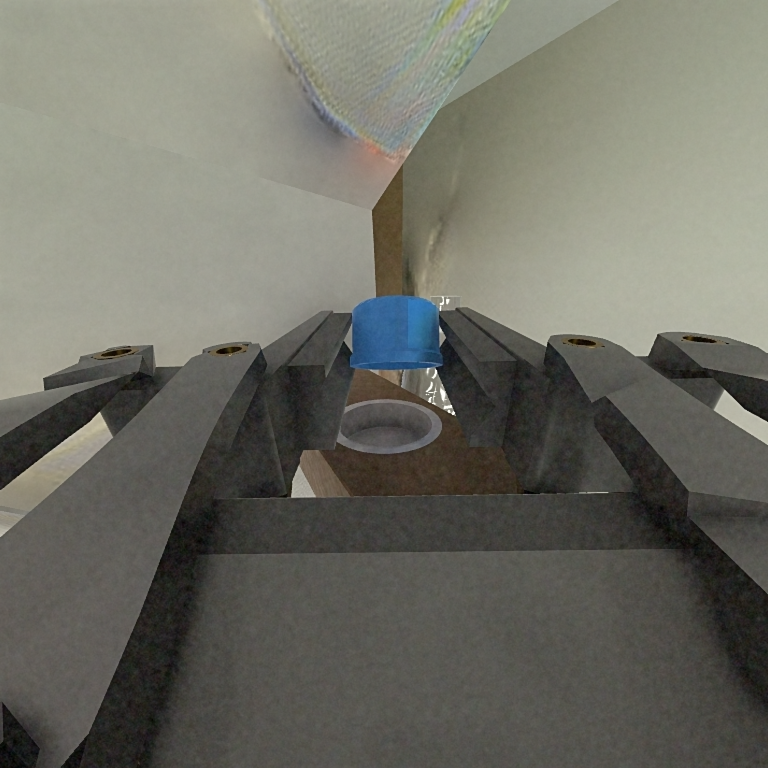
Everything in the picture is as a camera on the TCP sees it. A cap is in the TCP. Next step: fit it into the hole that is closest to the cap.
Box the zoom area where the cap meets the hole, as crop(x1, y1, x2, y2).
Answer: crop(360, 260, 580, 480)
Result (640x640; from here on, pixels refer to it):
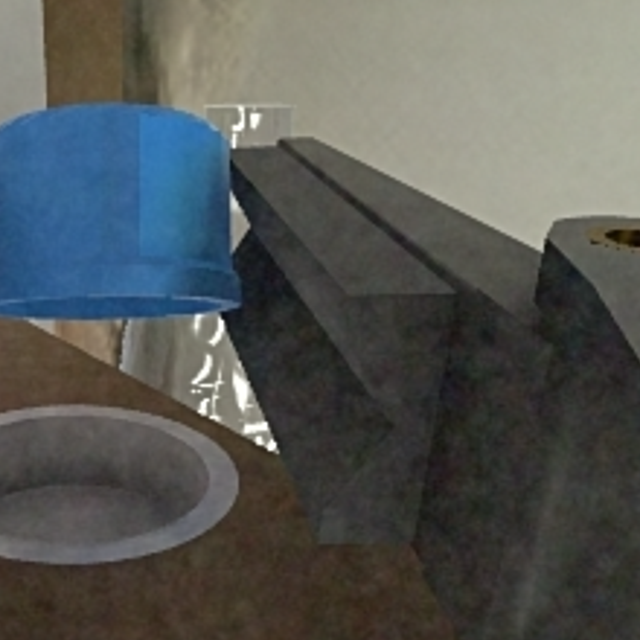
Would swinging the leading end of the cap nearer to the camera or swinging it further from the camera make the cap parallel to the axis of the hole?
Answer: further
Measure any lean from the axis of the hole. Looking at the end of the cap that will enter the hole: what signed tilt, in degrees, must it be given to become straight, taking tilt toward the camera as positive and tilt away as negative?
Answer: -22°
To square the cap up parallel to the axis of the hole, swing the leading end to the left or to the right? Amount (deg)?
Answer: left, 1 degree
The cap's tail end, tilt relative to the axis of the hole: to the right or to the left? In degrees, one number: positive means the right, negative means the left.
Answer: -1
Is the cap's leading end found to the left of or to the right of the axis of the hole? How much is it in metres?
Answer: right, 0.0042 m
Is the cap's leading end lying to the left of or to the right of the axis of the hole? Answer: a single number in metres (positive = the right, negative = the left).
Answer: 0.0042
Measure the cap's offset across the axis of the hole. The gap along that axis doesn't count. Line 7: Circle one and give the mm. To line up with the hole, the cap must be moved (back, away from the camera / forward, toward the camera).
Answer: Back, away from the camera, 4.1 mm
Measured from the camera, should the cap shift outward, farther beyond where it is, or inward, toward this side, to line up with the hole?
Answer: Outward
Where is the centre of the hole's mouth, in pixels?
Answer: [72, 469]
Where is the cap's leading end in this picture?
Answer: [104, 309]
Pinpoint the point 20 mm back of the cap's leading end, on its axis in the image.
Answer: [102, 148]
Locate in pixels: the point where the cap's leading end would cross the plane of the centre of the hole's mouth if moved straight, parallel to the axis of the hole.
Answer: [103, 484]
